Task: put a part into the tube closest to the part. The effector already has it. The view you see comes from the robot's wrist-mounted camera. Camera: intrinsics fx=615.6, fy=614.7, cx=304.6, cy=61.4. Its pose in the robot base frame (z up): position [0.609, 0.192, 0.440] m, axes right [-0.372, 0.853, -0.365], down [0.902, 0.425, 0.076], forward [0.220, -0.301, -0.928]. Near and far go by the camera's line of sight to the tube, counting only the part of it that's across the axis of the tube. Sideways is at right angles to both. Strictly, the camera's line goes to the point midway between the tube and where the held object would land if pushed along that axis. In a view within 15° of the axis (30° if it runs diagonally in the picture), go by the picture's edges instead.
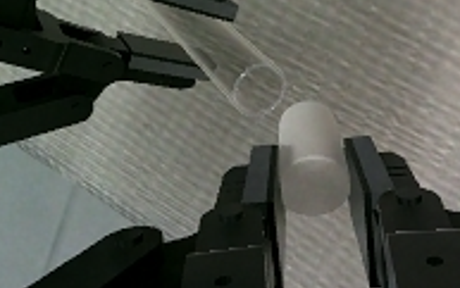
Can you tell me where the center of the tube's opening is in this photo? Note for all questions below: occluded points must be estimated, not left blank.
[260, 90]
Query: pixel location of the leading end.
[307, 122]
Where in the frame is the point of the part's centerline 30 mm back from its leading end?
[314, 189]
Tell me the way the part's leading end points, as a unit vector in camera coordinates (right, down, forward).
[-0.06, -0.47, 0.88]
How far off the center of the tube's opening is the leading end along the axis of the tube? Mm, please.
33.5 mm
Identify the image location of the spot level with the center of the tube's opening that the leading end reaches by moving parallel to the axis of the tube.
[258, 76]
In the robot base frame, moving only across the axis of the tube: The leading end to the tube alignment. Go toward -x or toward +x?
+x
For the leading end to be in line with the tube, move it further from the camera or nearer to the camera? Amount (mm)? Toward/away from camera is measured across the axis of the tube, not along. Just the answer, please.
further, 4.9 mm
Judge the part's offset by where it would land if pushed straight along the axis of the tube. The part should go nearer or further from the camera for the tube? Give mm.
Further, 4.9 mm.
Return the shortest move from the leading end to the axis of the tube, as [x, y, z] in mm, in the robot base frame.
[5.0, 1.7, -2.4]
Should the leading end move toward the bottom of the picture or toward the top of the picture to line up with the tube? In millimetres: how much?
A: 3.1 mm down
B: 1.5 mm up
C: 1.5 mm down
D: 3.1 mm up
A
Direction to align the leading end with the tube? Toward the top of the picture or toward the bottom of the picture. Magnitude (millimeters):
down, 3.1 mm
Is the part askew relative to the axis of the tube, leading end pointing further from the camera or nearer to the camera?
further
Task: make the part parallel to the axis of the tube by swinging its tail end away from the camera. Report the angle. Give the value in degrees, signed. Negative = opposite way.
15
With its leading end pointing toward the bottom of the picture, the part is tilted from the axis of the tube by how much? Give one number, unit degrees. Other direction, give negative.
-21
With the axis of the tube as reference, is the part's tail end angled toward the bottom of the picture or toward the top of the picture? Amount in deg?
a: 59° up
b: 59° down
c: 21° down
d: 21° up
c
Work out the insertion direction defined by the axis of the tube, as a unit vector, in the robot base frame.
[0.00, -0.82, -0.58]
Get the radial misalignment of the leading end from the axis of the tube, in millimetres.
5.8 mm
